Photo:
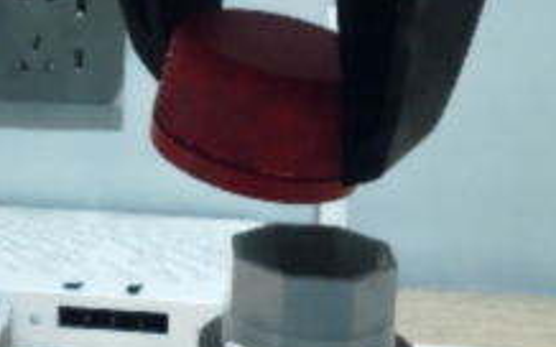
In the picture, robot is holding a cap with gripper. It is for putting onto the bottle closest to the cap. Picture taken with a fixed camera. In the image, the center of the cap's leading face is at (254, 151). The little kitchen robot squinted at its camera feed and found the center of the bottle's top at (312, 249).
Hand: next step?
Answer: Swing the cap's top 10° left and 8° away from the camera, pivoting on its bottom. Move the cap 9 mm right and 7 mm away from the camera. Then push it straight on.
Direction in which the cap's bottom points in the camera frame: [-0.17, 0.92, 0.35]
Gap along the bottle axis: 17 mm
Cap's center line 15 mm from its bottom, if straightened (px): (259, 49)
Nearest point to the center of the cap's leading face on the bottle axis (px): (319, 143)
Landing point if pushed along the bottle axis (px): (248, 261)
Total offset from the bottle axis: 12 mm
